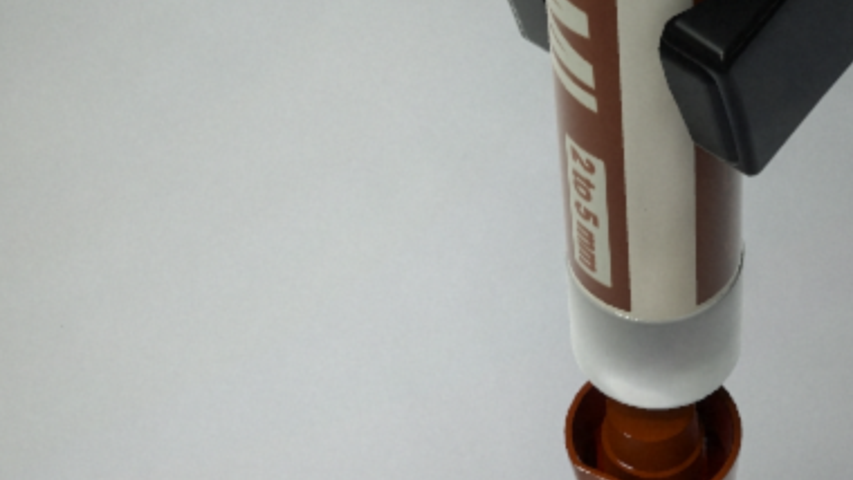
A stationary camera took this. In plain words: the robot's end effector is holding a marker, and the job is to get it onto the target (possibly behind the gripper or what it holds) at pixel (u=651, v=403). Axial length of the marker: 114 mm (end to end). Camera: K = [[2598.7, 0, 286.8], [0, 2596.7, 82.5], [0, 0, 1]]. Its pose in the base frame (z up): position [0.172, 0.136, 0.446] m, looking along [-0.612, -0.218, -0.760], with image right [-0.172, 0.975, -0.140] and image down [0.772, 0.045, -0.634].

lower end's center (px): (657, 337)
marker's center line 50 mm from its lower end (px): (646, 33)
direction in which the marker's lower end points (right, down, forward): [0.13, 0.62, 0.77]
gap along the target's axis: 3.0 mm
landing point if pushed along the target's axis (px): (657, 353)

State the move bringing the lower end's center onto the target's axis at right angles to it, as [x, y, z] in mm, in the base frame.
[6.2, -0.2, 0.0]

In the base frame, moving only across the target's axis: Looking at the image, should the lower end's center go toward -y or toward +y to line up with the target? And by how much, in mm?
-y, 0.2 mm

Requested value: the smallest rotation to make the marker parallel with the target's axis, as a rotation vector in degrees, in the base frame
[1, -1, 0]

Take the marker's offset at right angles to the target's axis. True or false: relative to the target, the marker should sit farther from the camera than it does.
False

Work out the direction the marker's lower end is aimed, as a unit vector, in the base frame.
[-0.01, -0.01, -1.00]

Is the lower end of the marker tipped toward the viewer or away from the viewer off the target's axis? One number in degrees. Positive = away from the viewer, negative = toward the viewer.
1

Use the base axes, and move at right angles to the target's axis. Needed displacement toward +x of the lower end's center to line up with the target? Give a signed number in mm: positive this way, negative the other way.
6.2
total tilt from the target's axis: 1 degree
